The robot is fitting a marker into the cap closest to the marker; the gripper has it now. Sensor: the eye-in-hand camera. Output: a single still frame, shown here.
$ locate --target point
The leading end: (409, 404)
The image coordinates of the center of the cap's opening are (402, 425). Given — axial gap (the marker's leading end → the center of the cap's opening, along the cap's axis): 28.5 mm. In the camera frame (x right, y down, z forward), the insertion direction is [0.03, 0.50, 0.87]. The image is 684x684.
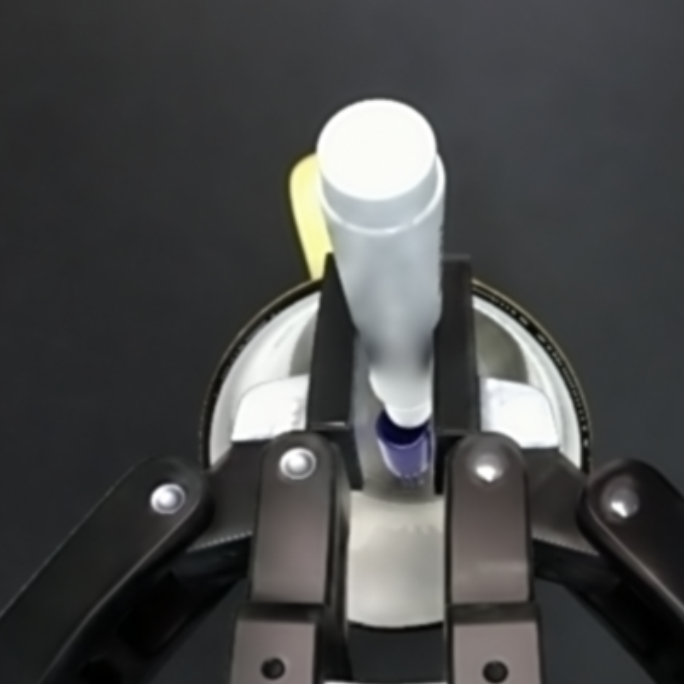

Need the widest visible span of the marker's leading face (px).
46

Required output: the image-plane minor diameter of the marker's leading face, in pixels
44

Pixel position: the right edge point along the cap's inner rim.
(424, 421)

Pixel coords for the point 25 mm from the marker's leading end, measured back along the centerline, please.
(405, 381)

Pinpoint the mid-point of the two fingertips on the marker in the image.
(399, 288)

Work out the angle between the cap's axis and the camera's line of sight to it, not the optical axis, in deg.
23

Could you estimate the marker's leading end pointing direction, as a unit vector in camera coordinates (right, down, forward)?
[-0.01, 0.32, 0.95]

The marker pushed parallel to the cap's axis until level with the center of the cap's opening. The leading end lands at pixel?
(414, 444)

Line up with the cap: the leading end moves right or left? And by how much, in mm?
2.8 mm left

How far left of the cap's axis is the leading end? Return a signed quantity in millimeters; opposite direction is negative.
-2.8

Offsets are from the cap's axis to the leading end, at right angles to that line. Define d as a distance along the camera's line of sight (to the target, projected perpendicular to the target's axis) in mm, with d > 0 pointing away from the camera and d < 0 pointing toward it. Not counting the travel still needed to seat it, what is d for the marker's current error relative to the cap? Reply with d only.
-6.5

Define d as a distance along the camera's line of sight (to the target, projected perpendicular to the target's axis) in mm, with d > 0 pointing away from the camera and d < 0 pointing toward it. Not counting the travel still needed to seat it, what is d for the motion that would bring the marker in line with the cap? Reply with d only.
6.5

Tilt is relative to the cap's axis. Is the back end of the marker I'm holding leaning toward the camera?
Yes.

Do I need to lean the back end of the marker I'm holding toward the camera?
No.
